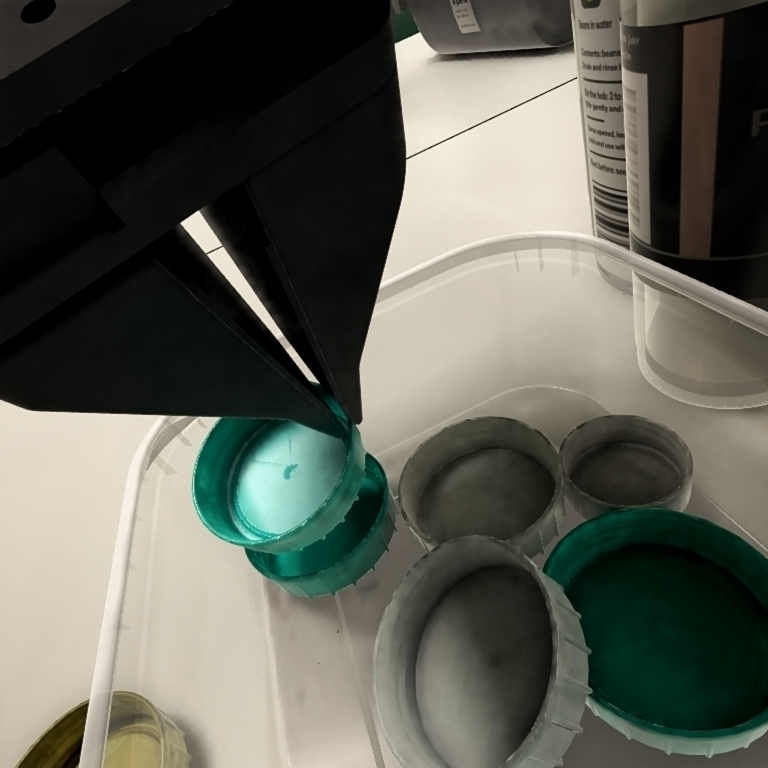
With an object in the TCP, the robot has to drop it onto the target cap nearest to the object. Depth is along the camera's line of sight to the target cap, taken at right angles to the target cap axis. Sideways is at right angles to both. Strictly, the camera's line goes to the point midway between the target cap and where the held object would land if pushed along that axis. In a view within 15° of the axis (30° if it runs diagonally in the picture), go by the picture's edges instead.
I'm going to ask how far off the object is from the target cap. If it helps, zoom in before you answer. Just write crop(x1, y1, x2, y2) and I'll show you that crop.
crop(160, 350, 430, 620)
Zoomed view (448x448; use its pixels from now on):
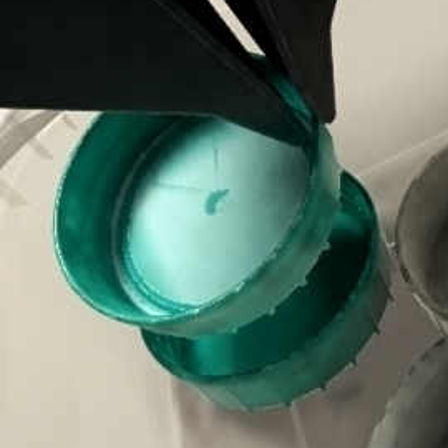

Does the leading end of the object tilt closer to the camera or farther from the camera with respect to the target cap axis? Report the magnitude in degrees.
Farther, 15°

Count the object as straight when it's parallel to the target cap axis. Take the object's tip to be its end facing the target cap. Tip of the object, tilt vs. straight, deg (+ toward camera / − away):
-15°

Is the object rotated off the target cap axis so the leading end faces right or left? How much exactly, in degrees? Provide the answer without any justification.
Right, 9°

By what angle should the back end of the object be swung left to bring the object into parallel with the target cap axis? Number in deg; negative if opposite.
-9

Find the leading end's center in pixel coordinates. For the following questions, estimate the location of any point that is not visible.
(220, 206)

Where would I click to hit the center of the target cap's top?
(255, 257)

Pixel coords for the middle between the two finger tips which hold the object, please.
(291, 102)

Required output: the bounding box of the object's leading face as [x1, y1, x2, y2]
[105, 92, 344, 340]

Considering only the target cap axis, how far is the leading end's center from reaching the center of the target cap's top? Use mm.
12.6 mm

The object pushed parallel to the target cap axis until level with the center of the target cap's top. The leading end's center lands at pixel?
(255, 256)

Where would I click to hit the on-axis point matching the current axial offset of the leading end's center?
(221, 207)

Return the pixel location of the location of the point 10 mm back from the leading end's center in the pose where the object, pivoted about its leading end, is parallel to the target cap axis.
(190, 162)
